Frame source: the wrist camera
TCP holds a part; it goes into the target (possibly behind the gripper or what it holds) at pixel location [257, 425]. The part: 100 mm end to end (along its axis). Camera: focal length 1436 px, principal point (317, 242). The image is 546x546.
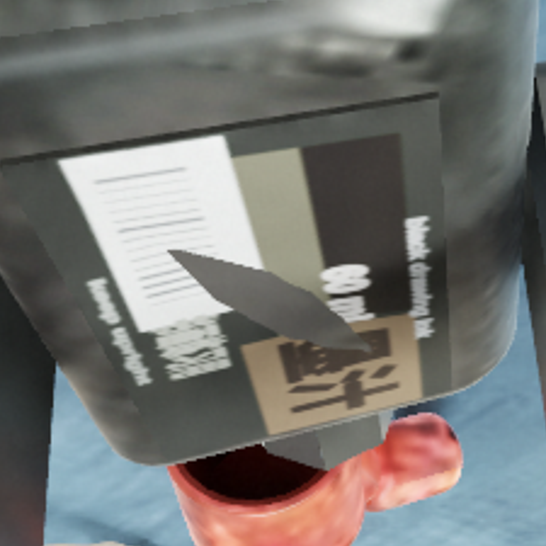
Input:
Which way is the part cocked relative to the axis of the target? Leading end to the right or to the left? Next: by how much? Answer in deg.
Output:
Right, 2°
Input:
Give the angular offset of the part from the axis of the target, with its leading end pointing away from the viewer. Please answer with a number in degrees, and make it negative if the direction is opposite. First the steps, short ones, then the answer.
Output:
If it were straight, the part would be seen about 32° from end-on
It's seen about 22° from end-on
Its rear end leans 32 - 22 = 10° toward the viewer, so its leading end points away from the viewer
Final answer: 10
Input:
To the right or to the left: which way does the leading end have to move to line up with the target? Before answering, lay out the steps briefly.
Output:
Leading end at (322, 394), target at (257, 425)
Gap along the axis ≈ 5.0 mm
Pushed straight in, it lands at (325, 414)
Its miss has a component of 69.0 px to the right
Scale that way ≈ 7.83 px/mm
Offset = 69.0 / 7.83 = 8.8 mm
Final answer: Left
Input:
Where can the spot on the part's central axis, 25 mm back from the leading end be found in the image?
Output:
(301, 310)
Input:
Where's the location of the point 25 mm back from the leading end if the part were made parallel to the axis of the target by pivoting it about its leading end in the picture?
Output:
(300, 276)
